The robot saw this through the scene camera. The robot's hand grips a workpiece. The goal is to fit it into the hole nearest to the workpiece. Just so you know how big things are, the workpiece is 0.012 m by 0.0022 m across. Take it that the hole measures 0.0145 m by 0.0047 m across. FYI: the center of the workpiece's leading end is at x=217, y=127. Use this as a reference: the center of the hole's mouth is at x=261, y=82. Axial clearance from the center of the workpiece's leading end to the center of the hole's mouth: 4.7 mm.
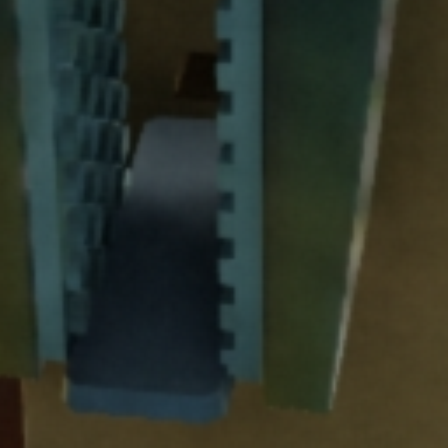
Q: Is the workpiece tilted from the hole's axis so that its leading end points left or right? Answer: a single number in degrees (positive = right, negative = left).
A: -2
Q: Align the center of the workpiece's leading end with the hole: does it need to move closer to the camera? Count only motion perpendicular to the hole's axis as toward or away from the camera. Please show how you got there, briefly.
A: Leading end at x=217, y=127, hole at x=261, y=82
Gap along the axis ≈ 4.7 mm
Pushed straight in, it lands at x=227, y=98
Its miss has a component of 26.0 px farther from the camera
Scale that way ≈ 10.2 px/mm
Offset = 26.0 / 10.2 = 2.5 mm
Final answer: yes
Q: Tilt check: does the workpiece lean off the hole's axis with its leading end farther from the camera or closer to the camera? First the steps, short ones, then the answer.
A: Leading end at x=217, y=127
30 mm back along its center line: x=150, y=366
If it were straight, that would be at x=145, y=338
The difference has a component of 26.2 px farther from the camera
At about 10.76 px/mm, that's 26.2 / 10.76 = 2.4 mm
Its back end leans asin(2.4 / 30) = 5° that way, so its leading end points closer to the camera
Final answer: closer
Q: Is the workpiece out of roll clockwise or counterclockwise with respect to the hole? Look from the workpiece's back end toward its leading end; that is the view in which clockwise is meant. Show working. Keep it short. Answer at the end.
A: Across its leading end, its midline runs from x=145, y=123 to x=290, y=131
Matched to the hole, that would run from x=145, y=121 to x=290, y=134
So it's rolled about 3° counterclockwise
Final answer: counterclockwise
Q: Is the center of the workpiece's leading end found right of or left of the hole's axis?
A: left
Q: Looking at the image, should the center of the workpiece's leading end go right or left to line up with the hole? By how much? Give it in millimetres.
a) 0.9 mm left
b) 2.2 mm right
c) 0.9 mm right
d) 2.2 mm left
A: b
